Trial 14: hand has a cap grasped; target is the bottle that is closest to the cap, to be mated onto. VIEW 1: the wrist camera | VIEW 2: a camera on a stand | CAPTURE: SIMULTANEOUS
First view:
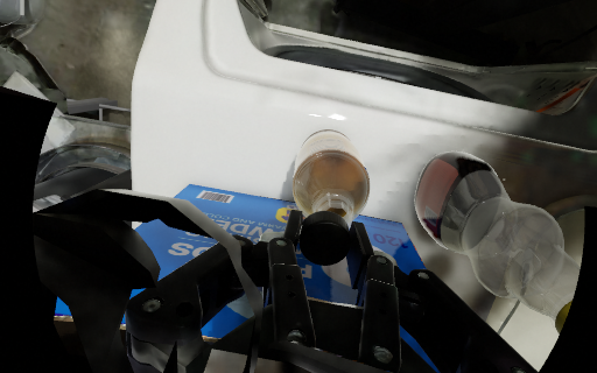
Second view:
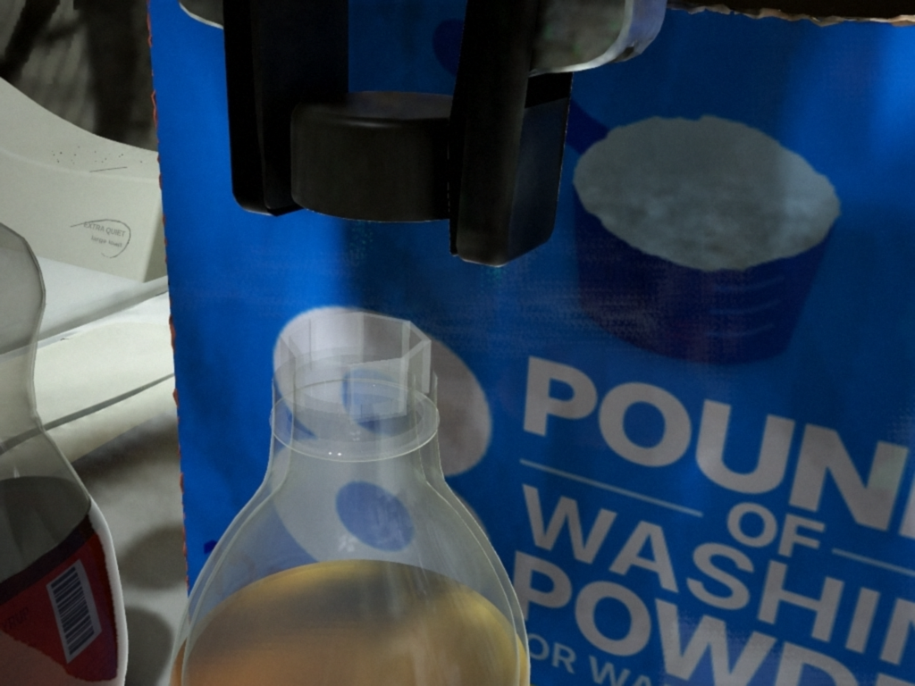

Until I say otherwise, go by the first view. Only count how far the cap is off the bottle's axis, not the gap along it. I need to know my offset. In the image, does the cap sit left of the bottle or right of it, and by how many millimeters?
Left of it, 7.5 mm
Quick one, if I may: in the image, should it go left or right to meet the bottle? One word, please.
right
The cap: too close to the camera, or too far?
Too close
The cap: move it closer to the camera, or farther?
Farther
